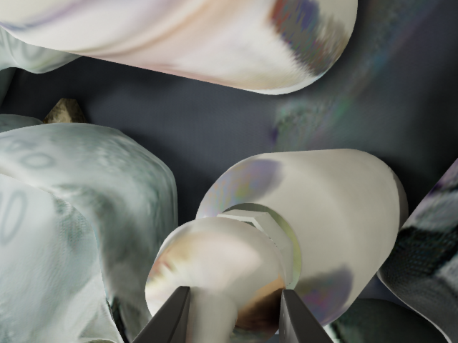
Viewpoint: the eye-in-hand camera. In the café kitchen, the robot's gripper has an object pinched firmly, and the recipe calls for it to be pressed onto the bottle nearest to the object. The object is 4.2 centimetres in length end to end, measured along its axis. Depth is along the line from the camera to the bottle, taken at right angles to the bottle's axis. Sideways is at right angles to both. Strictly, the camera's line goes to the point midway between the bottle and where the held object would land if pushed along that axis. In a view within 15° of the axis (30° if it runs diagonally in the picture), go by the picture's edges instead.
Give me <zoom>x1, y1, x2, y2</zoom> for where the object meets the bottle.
<zoom>160, 103, 400, 343</zoom>
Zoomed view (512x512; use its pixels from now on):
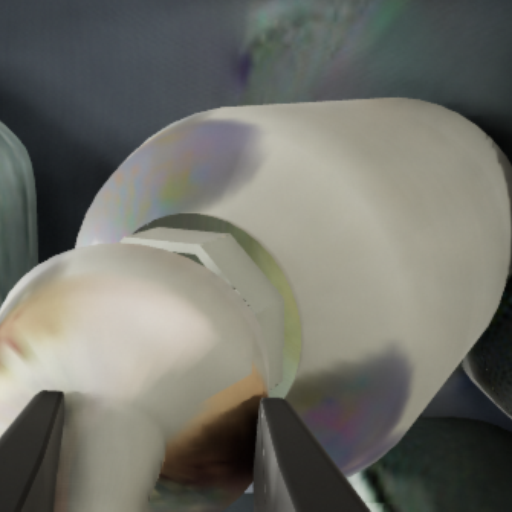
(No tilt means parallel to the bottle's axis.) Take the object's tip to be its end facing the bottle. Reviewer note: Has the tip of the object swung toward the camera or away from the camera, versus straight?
The tip has swung 8° away from the camera.
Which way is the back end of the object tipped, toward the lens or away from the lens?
Toward the lens
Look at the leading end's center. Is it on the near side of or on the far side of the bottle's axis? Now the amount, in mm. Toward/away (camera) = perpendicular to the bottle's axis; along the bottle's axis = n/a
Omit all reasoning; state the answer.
0 mm
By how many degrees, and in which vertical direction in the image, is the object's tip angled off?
29° up
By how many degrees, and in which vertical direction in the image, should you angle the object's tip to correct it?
29° down
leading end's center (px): (129, 357)
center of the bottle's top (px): (160, 342)
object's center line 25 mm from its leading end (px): (99, 501)
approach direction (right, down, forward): [0.50, -0.07, 0.87]
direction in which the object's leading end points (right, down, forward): [0.12, -0.43, 0.90]
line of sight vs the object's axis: 39 deg
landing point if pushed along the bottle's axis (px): (161, 341)
